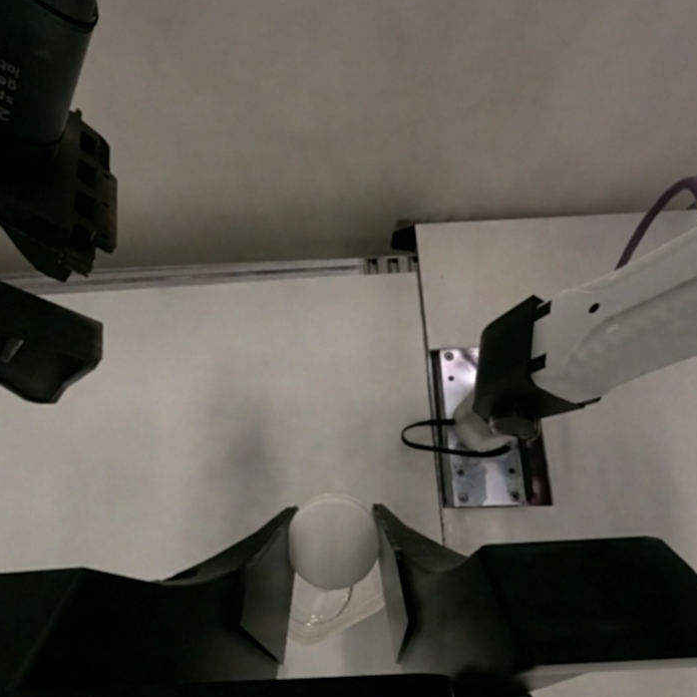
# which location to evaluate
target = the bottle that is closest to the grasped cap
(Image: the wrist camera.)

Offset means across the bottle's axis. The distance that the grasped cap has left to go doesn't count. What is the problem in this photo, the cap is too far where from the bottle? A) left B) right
B
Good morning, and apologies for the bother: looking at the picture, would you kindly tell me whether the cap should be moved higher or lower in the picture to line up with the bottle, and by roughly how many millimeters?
Lower, by 23.1 mm
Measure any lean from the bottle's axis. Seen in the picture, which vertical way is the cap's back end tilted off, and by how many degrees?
Down, 11°
